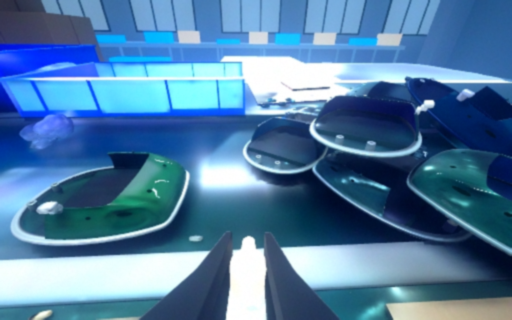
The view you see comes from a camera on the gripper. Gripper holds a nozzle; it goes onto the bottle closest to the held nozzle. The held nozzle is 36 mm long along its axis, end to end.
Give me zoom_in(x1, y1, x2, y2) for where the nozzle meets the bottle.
zoom_in(170, 180, 310, 320)
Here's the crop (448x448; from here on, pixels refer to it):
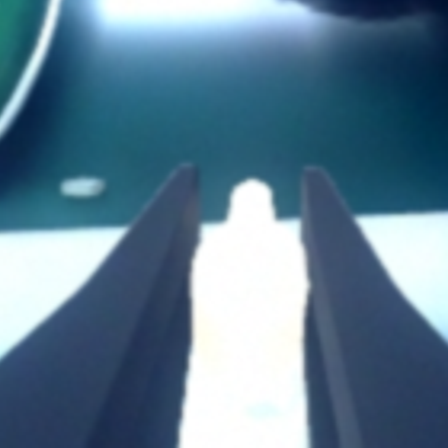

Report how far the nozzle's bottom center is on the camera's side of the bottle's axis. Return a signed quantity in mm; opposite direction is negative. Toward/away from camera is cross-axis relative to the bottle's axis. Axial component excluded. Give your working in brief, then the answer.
Bottom at (249, 331), bottle at (262, 384)
Gap along the axis ≈ 11.7 mm
Pushed straight on, it lands at (250, 370)
Its miss has a component of 14.4 px farther from the camera
Scale that way ≈ 6.8 px/mm
Offset = 14.4 / 6.8 = 2.1 mm
Answer: -2.1

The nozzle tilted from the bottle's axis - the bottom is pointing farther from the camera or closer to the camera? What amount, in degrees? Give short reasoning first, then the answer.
If it were straight, the nozzle would be seen about 27° from end-on
It's seen about 24° from end-on
Its tail end leans 27 - 24 = 3° closer to the camera, so its bottom points farther from the camera
Answer: 3 degrees farther

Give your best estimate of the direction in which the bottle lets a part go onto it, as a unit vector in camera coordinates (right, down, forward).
[-0.01, 0.85, 0.52]

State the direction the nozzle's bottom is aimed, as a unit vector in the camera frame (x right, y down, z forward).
[-0.01, 0.83, 0.57]

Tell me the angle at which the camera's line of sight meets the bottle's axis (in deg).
24

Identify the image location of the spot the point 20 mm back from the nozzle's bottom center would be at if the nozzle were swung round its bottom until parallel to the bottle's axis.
(247, 253)
